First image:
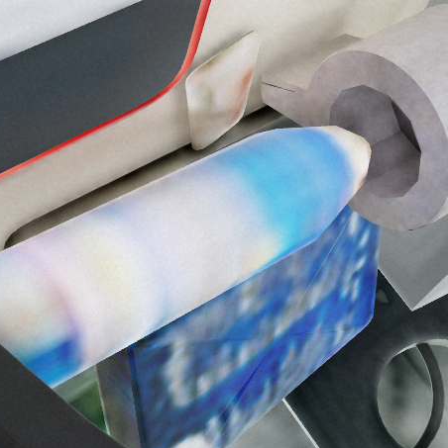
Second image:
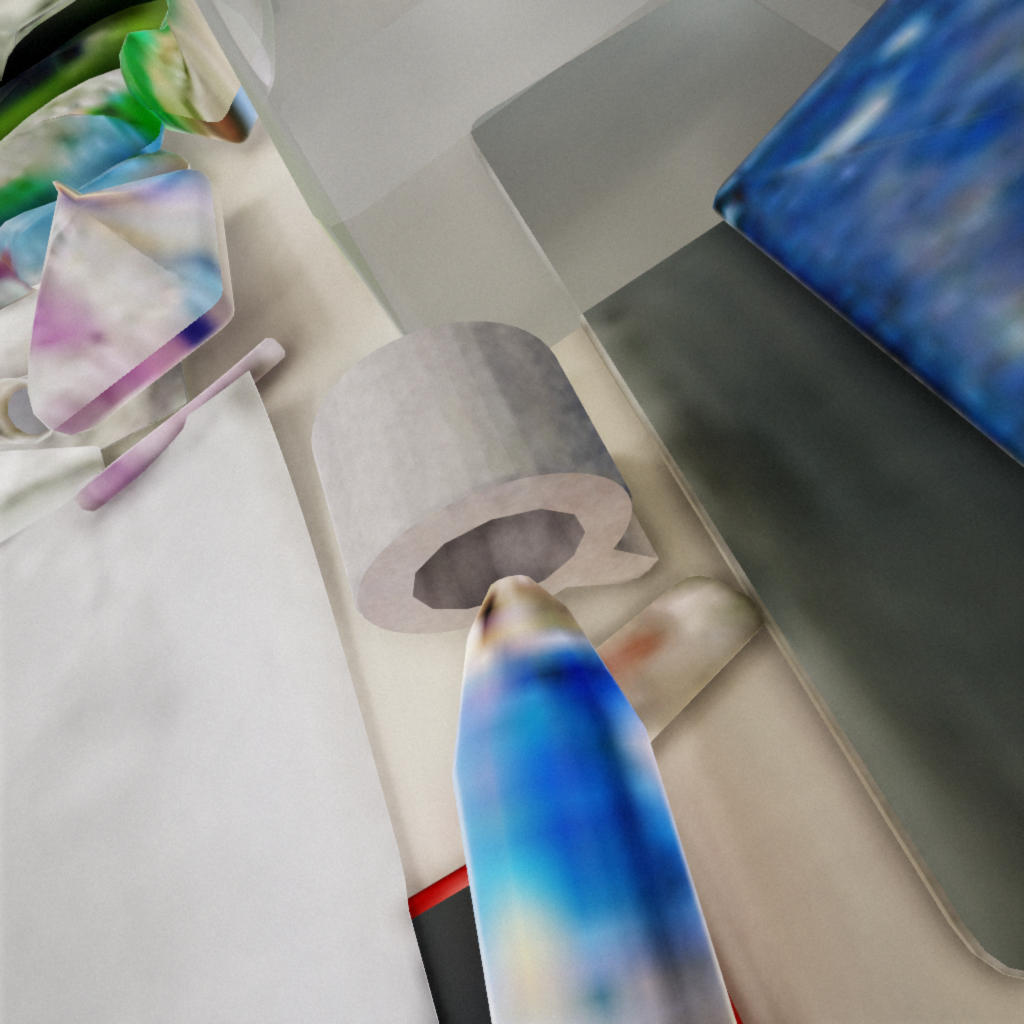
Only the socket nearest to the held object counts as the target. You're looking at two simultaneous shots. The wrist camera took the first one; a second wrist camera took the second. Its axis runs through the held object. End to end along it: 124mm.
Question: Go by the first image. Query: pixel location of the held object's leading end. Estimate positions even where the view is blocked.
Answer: [359, 149]
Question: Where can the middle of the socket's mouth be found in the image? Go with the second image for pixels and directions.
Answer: [500, 563]
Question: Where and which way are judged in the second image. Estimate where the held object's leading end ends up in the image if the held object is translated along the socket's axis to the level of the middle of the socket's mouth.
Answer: [501, 563]
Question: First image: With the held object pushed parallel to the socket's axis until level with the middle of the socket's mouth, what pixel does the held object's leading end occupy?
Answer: [371, 142]
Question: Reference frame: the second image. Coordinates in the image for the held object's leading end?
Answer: [510, 585]
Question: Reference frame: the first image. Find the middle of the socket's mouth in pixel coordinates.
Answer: [372, 143]
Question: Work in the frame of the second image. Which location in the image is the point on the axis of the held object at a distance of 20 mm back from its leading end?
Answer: [544, 731]
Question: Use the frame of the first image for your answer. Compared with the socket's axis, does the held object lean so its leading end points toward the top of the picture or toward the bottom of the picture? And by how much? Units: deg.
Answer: 1° down
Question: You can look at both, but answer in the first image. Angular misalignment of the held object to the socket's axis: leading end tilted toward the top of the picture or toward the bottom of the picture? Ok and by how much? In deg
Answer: 1° down
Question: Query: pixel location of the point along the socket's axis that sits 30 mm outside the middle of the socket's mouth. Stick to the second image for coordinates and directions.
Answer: [587, 777]
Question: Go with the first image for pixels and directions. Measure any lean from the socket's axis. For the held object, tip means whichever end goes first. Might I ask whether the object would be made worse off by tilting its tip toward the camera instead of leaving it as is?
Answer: No
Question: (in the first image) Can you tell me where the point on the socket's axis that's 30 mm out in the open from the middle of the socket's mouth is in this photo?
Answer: [261, 202]
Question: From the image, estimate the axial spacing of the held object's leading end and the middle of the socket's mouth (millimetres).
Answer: 3
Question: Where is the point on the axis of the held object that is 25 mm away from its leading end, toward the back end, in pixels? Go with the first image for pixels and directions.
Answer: [275, 192]
